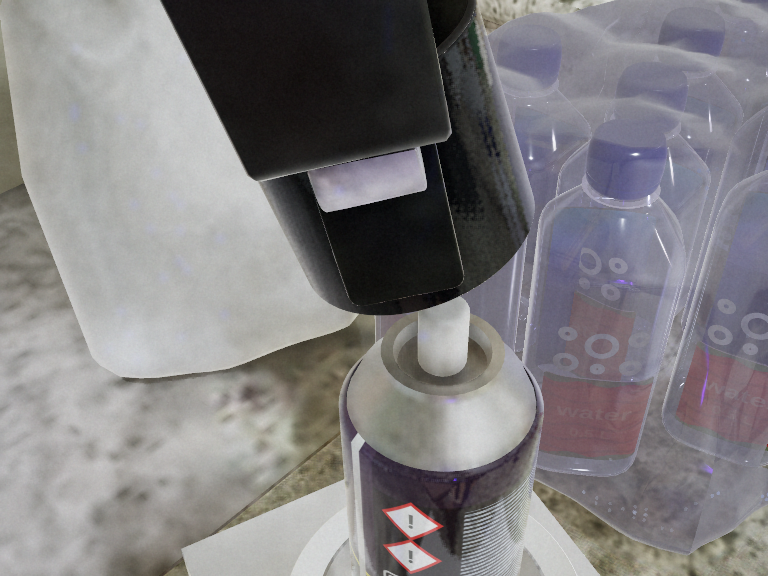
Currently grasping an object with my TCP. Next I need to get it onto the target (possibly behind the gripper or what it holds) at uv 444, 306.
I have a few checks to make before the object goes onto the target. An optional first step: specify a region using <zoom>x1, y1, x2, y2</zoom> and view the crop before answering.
<zoom>230, 60, 630, 460</zoom>
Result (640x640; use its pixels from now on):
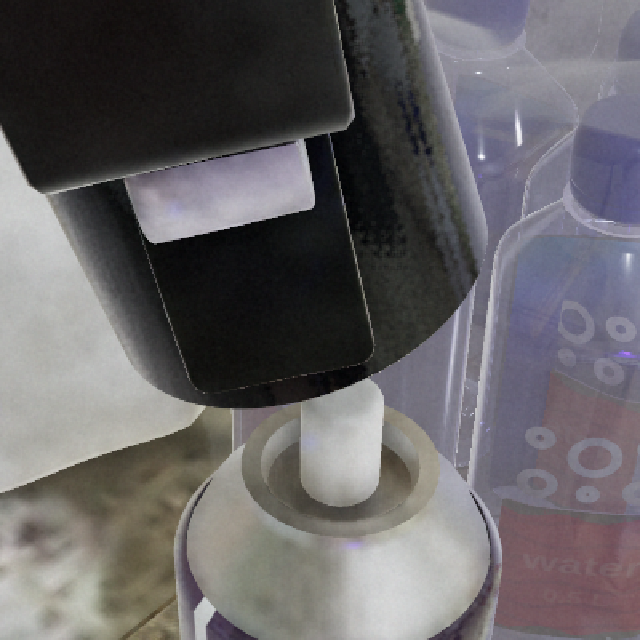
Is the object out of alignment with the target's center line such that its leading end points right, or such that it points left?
right
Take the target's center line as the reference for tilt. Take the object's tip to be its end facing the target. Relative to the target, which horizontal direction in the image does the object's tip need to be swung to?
Left
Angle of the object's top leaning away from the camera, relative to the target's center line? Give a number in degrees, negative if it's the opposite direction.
-2
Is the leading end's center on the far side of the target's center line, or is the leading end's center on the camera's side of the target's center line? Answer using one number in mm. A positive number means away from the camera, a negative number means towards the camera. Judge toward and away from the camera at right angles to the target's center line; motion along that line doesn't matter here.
2.3
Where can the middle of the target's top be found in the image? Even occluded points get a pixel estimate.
(342, 394)
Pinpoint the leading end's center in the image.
(298, 271)
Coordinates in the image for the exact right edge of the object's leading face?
(487, 228)
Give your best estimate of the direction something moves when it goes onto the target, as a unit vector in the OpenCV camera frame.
[0.02, 0.76, 0.65]
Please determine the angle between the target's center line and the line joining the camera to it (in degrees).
48 degrees
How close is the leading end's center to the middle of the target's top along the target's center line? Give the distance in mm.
20.2 mm
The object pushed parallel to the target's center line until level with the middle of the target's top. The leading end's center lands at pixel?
(297, 382)
